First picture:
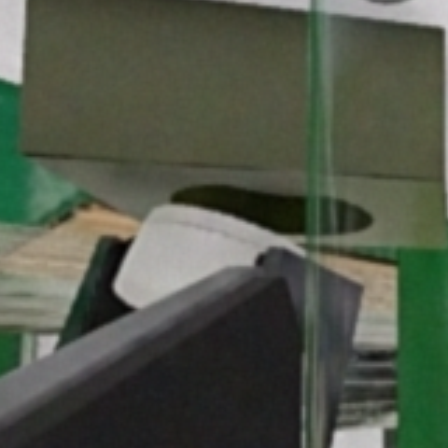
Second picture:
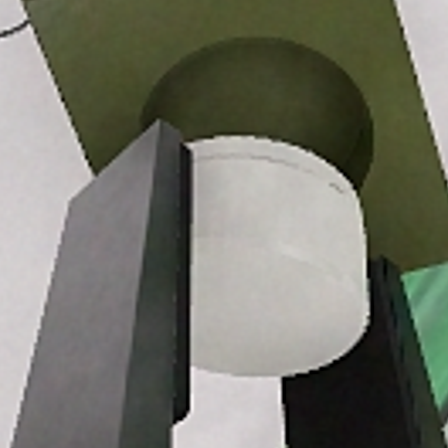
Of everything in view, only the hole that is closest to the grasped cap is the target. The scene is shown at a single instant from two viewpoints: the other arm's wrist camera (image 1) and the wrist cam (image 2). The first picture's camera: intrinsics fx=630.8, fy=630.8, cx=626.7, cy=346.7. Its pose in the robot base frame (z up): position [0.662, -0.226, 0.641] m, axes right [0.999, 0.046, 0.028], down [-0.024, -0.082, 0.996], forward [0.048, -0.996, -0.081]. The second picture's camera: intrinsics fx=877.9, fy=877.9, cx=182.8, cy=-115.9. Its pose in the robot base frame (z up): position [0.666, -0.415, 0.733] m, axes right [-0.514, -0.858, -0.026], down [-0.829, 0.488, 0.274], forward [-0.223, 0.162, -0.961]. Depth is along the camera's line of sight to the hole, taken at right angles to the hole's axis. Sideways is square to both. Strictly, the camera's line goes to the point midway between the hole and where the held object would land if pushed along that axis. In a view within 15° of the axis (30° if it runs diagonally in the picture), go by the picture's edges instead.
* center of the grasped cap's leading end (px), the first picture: [248, 251]
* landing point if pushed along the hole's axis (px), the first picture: [249, 207]
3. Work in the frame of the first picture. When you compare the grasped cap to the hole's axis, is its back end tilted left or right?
left
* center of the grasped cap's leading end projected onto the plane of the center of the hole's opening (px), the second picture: [243, 174]
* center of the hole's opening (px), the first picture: [278, 213]
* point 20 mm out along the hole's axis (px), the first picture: [277, 296]
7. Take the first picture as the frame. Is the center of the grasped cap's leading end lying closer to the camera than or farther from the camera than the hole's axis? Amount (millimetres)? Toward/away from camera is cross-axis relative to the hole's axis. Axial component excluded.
closer, 2 mm
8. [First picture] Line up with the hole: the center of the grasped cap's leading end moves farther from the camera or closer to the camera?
farther
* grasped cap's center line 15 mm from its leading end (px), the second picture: [241, 294]
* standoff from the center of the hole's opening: 10 mm
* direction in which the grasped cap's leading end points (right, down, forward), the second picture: [0.10, -0.57, 0.82]
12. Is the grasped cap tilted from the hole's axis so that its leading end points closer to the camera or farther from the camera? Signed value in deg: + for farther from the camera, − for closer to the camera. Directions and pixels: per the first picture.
+6
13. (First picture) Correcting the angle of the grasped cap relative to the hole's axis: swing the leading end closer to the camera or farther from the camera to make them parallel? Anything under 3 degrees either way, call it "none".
closer
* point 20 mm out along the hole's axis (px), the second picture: [261, 216]
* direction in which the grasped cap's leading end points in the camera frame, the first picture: [0.20, -0.93, 0.32]
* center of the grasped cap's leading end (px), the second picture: [246, 210]
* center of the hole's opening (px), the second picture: [255, 144]
